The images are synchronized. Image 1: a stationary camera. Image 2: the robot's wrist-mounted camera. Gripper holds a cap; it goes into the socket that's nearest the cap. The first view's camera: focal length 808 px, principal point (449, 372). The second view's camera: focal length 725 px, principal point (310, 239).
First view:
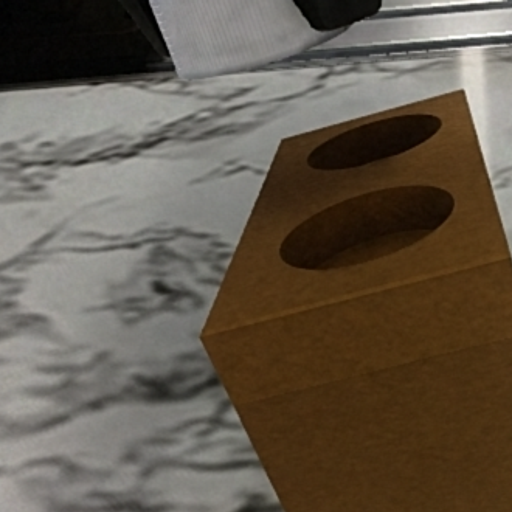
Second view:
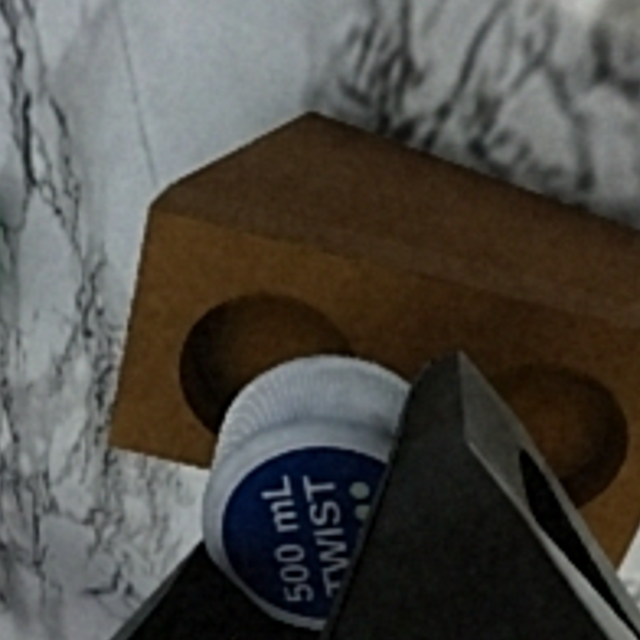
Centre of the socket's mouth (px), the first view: (366, 224)
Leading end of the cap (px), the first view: (266, 48)
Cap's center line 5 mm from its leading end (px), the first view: (255, 17)
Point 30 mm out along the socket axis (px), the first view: (308, 50)
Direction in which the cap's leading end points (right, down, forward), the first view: [0.24, 0.81, 0.53]
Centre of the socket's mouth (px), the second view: (267, 376)
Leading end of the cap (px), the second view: (331, 456)
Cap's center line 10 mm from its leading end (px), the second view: (328, 505)
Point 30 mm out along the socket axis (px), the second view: (241, 484)
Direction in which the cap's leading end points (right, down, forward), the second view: [0.06, -0.33, 0.94]
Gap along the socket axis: 30 mm
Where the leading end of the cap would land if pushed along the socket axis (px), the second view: (338, 351)
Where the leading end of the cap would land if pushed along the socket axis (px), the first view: (326, 213)
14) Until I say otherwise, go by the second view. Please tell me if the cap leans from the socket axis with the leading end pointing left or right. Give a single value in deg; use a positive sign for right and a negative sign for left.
0
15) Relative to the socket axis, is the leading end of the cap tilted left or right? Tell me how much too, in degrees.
0°
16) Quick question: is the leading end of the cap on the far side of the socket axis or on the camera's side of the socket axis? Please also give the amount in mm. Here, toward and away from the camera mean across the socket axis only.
7 mm to the camera's side
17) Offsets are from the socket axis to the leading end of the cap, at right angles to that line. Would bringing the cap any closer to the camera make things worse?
Yes
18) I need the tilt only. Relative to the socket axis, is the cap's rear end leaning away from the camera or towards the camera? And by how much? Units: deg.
0°
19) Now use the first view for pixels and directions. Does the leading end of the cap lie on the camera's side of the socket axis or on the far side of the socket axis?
Far side
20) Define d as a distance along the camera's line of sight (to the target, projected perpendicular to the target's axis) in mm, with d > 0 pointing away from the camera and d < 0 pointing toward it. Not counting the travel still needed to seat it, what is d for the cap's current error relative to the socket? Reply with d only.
12
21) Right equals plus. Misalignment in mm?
-6 mm
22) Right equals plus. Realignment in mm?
6 mm
